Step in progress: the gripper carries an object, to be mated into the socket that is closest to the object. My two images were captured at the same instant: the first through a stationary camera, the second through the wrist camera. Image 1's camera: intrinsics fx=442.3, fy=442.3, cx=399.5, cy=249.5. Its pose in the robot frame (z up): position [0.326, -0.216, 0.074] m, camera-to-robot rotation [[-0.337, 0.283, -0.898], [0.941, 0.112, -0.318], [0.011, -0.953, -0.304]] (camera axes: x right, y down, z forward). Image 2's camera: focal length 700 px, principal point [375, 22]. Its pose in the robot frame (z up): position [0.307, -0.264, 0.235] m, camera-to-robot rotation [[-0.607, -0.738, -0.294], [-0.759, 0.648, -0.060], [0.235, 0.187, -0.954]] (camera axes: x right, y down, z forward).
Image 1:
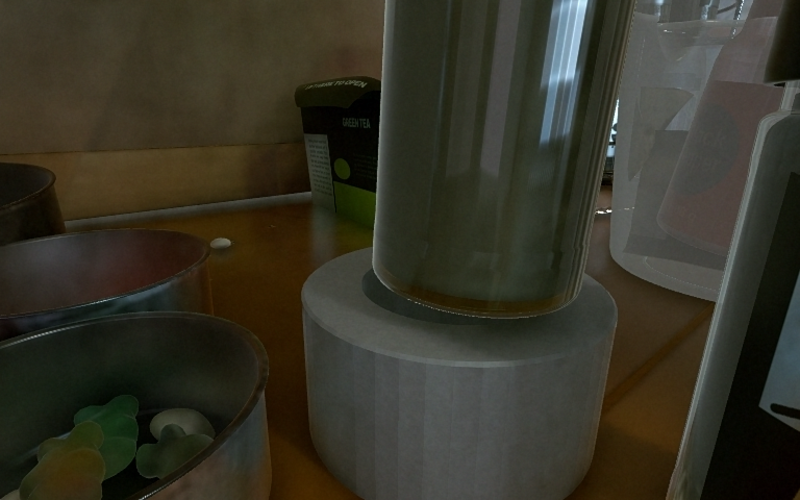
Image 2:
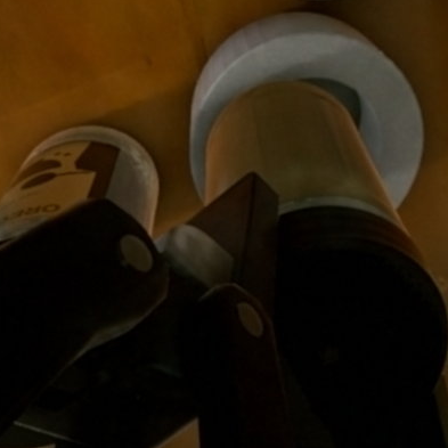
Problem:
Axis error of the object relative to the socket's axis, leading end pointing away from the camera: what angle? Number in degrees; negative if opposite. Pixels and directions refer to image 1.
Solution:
-1
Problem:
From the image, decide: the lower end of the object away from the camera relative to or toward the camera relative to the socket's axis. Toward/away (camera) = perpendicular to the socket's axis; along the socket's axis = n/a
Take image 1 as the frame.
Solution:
toward
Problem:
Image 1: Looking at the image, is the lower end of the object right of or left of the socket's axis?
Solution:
right
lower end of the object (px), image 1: [472, 277]
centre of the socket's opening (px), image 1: [453, 282]
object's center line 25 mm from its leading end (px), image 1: [486, 160]
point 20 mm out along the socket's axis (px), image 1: [457, 199]
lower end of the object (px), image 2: [282, 148]
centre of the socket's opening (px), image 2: [311, 147]
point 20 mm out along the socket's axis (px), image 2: [322, 173]
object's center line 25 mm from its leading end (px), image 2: [291, 187]
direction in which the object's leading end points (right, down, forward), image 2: [-0.21, -0.23, 0.95]
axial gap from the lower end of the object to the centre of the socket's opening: 4.8 mm
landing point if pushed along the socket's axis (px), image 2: [281, 143]
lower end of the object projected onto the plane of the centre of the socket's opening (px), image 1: [471, 297]
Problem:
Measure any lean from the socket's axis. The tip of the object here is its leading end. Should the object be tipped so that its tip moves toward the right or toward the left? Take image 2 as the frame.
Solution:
Its tip should move toward the left.
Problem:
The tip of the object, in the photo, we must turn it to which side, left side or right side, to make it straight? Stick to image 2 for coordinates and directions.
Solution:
left
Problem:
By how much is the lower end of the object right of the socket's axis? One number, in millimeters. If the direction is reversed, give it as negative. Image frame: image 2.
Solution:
-8.0
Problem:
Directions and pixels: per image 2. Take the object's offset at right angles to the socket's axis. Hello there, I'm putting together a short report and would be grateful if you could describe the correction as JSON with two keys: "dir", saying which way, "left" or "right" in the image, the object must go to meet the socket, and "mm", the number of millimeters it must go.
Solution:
{"dir": "right", "mm": 8.0}
